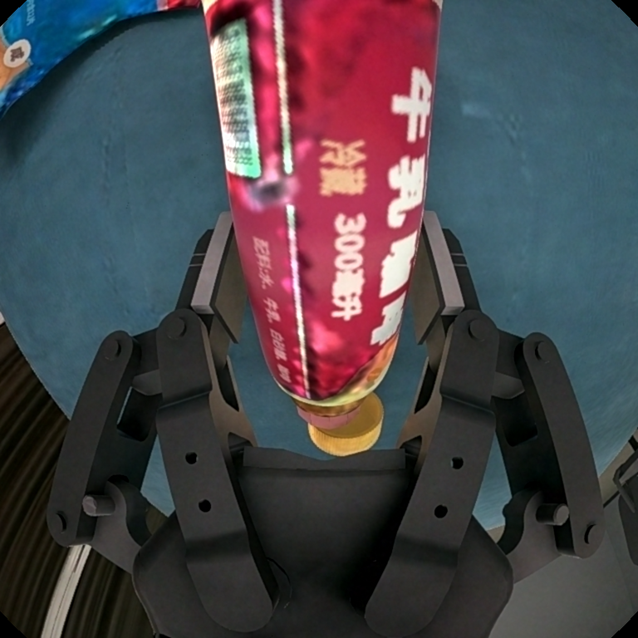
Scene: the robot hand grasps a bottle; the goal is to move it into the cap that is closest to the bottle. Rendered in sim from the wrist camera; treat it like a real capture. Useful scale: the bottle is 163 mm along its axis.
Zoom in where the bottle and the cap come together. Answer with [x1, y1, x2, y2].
[190, 130, 520, 460]
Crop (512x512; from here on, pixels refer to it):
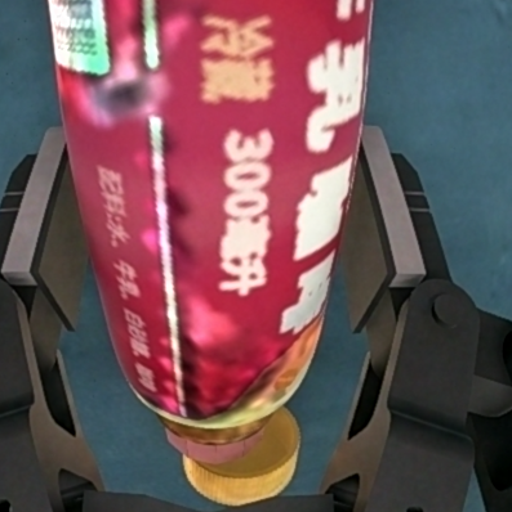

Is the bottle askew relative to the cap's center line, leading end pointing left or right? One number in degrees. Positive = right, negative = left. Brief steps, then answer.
Leading end at (214, 419)
50 mm back along its center line: (214, 304)
If it were straight, that would be at (212, 282)
The difference has a component of 2.9 px right
At about 4.07 px/mm, that's 2.9 / 4.07 = 0.7 mm
Its tail end leans asin(0.7 / 50) = 1° that way, so its leading end points left
Answer: -1

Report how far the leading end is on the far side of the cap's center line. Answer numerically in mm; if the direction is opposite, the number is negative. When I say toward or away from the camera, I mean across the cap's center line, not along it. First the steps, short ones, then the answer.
Leading end at (214, 419), cap at (240, 431)
Gap along the axis ≈ 4.0 mm
Pushed straight in, it lands at (214, 427)
Its miss has a component of 3.6 px farther from the camera
Scale that way ≈ 2.27 px/mm
Offset = 3.6 / 2.27 = 1.6 mm
Answer: 1.6

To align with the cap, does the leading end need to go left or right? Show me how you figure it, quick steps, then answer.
Leading end at (214, 419), cap at (240, 431)
Gap along the axis ≈ 4.0 mm
Pushed straight in, it lands at (214, 427)
Its miss has a component of 26.2 px left
Scale that way ≈ 3.11 px/mm
Offset = 26.2 / 3.11 = 8.4 mm
Answer: right

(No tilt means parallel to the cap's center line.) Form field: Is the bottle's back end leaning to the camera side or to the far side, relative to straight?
The back end leans 11° to the camera side.

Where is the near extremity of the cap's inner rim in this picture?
(241, 473)

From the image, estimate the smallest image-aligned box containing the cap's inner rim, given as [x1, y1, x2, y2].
[187, 395, 293, 473]

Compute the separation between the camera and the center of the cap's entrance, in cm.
15.1 cm

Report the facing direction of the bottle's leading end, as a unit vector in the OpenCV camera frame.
[0.03, 0.75, 0.66]

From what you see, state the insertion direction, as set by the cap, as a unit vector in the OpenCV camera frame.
[0.03, 0.86, 0.51]
